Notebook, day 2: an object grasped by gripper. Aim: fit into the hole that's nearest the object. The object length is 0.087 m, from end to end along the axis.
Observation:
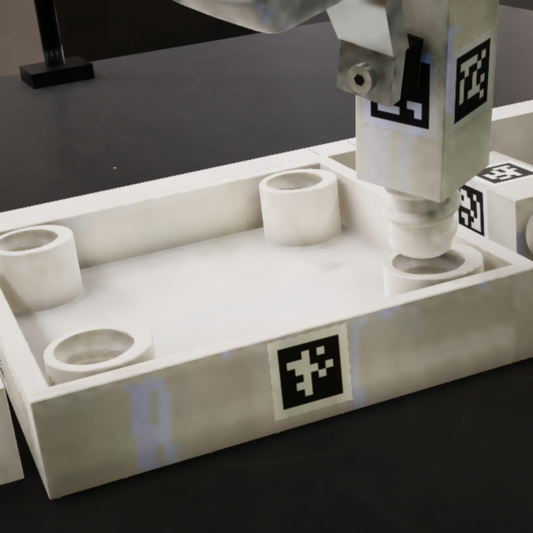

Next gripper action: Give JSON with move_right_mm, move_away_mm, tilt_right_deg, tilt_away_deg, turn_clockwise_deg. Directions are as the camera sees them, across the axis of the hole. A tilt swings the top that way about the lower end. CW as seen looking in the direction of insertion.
{"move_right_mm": 2.2, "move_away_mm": 3.9, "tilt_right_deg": -4, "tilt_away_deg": 10, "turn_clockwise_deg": 0}
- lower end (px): (420, 244)
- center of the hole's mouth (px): (428, 260)
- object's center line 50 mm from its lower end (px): (425, 98)
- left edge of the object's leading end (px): (389, 244)
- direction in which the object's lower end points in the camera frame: [0.05, 0.85, 0.52]
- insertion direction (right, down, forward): [0.11, 0.93, 0.36]
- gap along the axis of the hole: 0.007 m
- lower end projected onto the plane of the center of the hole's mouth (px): (422, 264)
